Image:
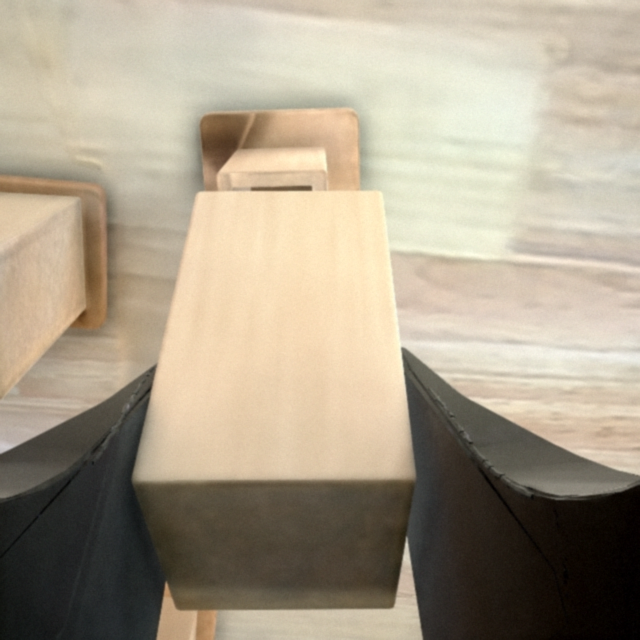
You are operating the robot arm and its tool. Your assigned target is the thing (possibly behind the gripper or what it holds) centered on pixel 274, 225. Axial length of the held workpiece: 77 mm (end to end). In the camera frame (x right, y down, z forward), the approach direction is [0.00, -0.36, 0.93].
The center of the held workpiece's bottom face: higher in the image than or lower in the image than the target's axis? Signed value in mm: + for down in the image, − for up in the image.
2.7

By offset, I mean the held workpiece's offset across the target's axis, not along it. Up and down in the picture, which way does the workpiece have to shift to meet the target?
Up

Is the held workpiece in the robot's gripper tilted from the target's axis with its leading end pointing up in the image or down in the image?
Up

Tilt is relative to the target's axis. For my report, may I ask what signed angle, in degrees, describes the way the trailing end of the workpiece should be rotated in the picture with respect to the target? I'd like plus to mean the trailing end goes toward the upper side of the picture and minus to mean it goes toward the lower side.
+22°

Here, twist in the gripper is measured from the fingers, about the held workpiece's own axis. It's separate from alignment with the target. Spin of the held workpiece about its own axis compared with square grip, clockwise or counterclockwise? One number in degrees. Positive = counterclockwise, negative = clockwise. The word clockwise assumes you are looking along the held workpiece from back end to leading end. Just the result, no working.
1
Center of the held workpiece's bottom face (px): (293, 264)
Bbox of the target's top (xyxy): [214, 168, 330, 278]
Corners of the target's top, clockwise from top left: (214, 171), (328, 168), (330, 275), (223, 278)
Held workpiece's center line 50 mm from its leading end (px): (285, 425)
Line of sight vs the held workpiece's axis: 39 deg
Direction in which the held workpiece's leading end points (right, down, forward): [0.00, -0.69, 0.73]

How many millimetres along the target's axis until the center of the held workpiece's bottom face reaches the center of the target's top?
Can't tell exactly from nearly end-on: probably 21 to 42 mm. A look from the side would settle it.
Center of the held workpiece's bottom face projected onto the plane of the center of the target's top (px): (296, 234)
